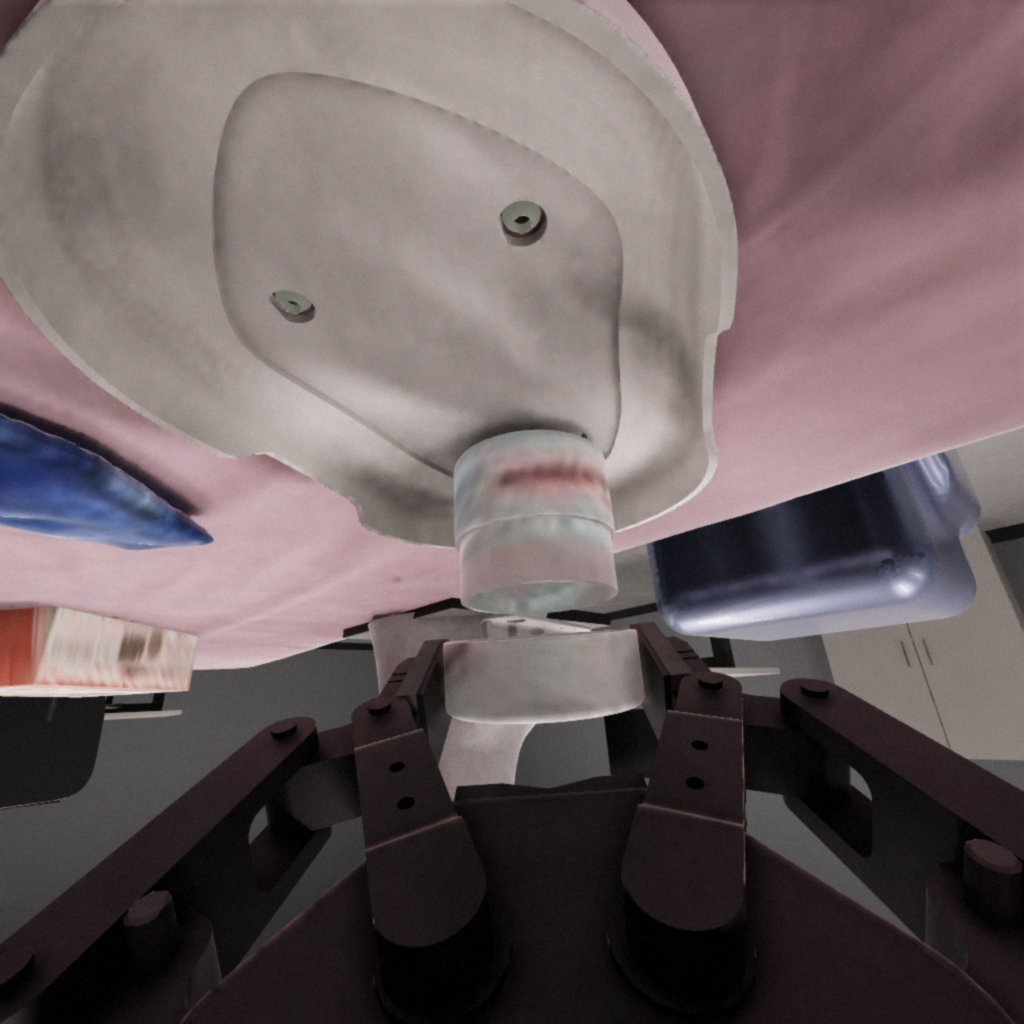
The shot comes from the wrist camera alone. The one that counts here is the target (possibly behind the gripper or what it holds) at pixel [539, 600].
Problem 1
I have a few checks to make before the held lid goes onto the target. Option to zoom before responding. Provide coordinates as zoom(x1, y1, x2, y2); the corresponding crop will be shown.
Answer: zoom(400, 490, 660, 750)
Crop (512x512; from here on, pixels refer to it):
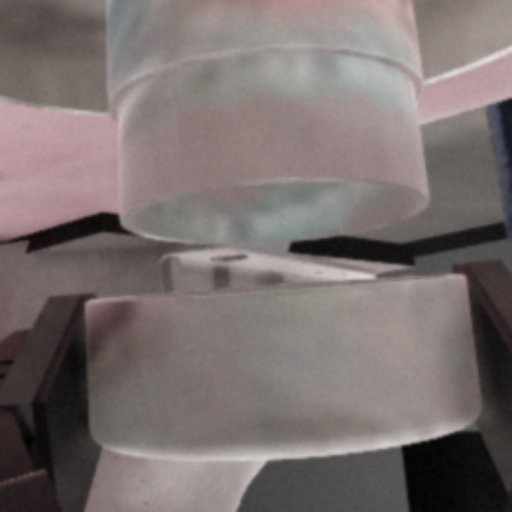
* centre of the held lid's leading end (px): (274, 287)
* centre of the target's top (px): (274, 217)
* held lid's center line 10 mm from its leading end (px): (279, 357)
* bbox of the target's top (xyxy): [122, 179, 429, 245]
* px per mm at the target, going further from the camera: 1.3

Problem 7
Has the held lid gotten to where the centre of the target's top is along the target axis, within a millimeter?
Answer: no
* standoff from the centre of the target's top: 9.6 mm
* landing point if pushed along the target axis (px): (269, 222)
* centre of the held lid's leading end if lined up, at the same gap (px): (279, 283)

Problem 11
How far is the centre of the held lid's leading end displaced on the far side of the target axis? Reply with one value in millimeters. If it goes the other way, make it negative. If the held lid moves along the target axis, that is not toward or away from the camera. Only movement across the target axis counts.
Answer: 4.2

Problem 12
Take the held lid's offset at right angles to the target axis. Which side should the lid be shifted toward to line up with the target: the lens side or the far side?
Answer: the lens side

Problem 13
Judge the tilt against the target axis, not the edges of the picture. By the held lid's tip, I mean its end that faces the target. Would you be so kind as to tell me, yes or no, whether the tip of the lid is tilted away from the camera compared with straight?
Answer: No

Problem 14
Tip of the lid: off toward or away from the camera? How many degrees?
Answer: Toward, 8°

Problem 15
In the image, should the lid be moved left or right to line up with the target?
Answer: Right

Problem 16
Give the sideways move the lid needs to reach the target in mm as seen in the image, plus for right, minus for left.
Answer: +0.8 mm
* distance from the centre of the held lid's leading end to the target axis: 4.3 mm
